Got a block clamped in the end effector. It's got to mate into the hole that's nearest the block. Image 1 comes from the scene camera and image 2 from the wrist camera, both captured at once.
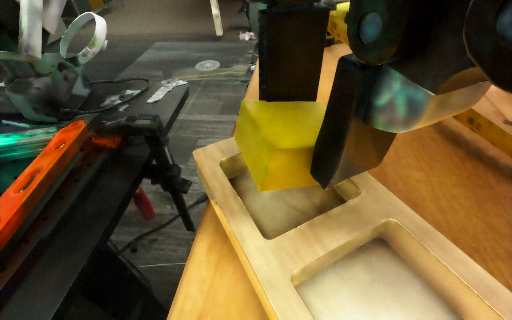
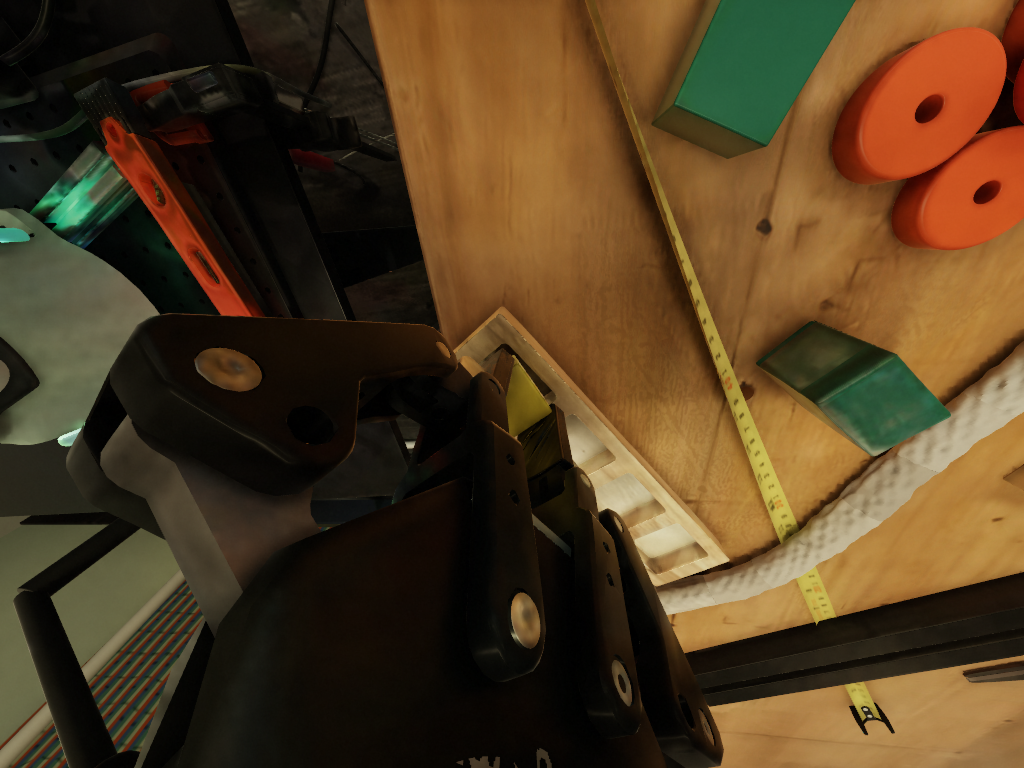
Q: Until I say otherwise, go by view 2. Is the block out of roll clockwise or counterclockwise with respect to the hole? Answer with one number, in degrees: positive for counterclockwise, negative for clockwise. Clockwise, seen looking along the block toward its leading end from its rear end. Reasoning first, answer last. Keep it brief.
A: Across its leading end, its midline runs from (475, 414) to (530, 377)
Matched to the hole, that would run from (478, 418) to (527, 373)
So it's rolled about 8° clockwise
Final answer: -8
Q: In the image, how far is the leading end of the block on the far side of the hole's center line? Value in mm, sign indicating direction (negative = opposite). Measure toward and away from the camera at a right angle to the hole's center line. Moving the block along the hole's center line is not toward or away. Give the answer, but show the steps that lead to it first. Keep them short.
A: View 2: leading end at (502, 396), hole at (504, 392)
View 1: leading end at (287, 159), hole at (285, 176)
Let g be the gap along the axis, d the offset away from view 2's camera, and s the offset to the right in view 2
s ≈ -0.3 mm
In view 2 it looks 1.9 mm out along the axis: 0.51 g + 0.86 d = 1.9
In view 1 it looks 6.0 mm out along the axis: 0.68 g - 0.69 d - 0.27 s = 6.0
Solving: g = 6.8 mm, d = -1.8 mm
Final answer: -1.8
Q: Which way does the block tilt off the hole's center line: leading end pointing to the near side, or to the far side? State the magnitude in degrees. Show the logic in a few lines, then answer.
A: Leading end at (502, 396)
10 mm back along its center line: (504, 404)
If it were straight, that would be at (499, 407)
The difference has a component of 3.7 px to the near side
At about 1.86 px/mm, that's 3.7 / 1.86 = 2.0 mm
Its rear end leans asin(2.0 / 10) = 12° that way, so its leading end points to the far side
Final answer: 12° to the far side
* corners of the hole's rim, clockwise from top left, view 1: (217, 162), (298, 131), (364, 192), (266, 243)
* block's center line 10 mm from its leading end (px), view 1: (295, 135)
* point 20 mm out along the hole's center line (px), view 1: (287, 133)
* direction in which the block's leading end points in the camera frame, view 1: [-0.19, 0.78, 0.60]
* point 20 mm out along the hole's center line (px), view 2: (498, 414)
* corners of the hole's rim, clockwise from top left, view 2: (450, 387), (505, 341), (559, 397), (503, 436)
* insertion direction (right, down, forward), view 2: [0.10, -0.47, 0.88]
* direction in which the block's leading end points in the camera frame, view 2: [-0.10, -0.32, 0.94]
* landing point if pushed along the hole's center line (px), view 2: (504, 389)
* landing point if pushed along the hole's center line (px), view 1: (286, 172)
